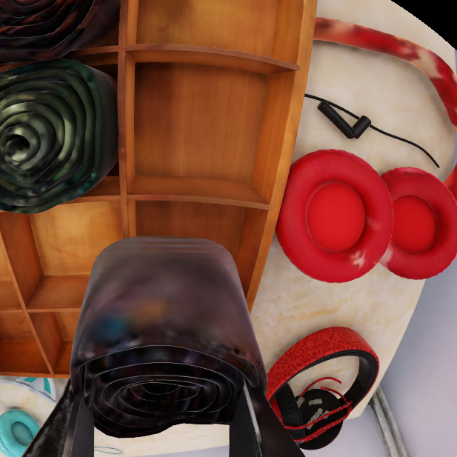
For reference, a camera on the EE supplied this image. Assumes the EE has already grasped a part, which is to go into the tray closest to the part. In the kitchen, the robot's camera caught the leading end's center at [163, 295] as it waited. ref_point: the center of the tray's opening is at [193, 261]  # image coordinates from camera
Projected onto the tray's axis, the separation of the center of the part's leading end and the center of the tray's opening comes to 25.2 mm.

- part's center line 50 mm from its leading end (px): [164, 369]
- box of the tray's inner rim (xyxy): [126, 200, 269, 311]
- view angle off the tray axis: 32 degrees
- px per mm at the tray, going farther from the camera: 1.3
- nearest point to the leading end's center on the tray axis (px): [197, 285]
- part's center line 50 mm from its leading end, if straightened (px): [163, 363]
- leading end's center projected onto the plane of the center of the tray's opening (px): [163, 271]

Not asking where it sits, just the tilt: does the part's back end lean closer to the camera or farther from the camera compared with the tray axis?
farther

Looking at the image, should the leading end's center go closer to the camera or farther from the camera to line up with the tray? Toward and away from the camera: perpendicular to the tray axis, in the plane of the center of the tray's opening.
closer

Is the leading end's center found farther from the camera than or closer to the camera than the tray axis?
farther
